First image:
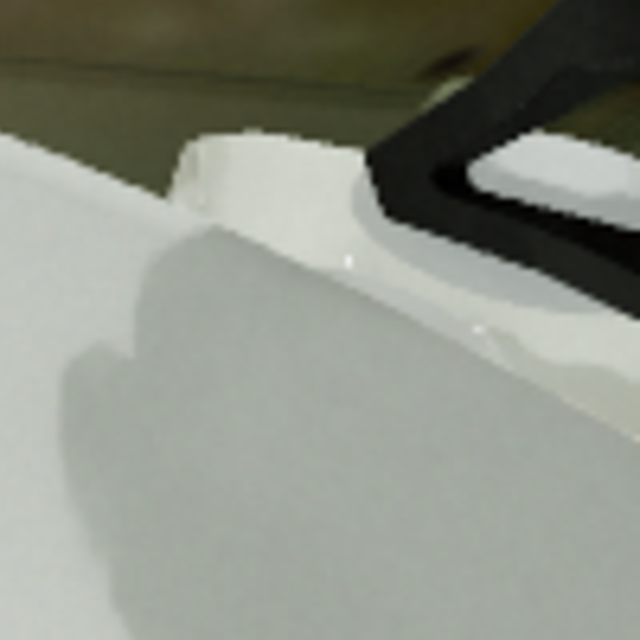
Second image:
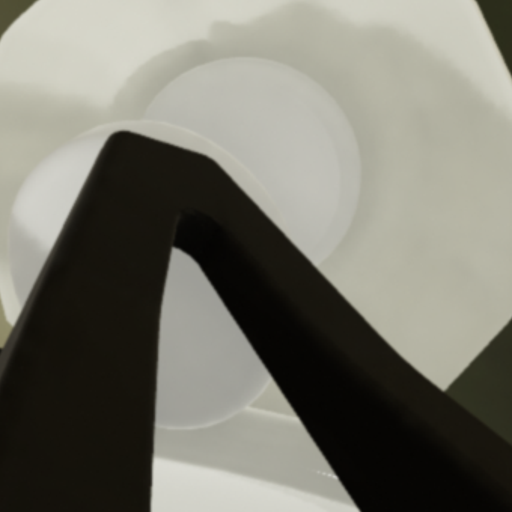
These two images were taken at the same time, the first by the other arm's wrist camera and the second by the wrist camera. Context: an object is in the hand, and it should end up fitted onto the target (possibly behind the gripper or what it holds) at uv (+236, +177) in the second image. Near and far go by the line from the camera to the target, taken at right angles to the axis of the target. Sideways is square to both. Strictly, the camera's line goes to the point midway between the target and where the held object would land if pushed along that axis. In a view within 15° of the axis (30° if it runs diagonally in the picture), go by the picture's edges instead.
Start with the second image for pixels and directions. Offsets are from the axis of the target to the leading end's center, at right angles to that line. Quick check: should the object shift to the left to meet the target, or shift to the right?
It should shift to the right.
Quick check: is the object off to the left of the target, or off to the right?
It's off to the left.
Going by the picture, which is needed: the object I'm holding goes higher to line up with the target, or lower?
higher
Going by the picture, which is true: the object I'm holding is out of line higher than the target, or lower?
lower
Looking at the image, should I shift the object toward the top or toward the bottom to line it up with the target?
Shift it toward the top of the image.
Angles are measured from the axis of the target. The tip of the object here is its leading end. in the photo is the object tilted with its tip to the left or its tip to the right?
right
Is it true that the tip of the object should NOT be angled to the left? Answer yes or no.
no
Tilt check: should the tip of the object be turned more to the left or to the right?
left
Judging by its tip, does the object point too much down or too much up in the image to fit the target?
up
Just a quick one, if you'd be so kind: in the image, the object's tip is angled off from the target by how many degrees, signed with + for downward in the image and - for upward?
-10.3°
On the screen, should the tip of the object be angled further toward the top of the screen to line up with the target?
No
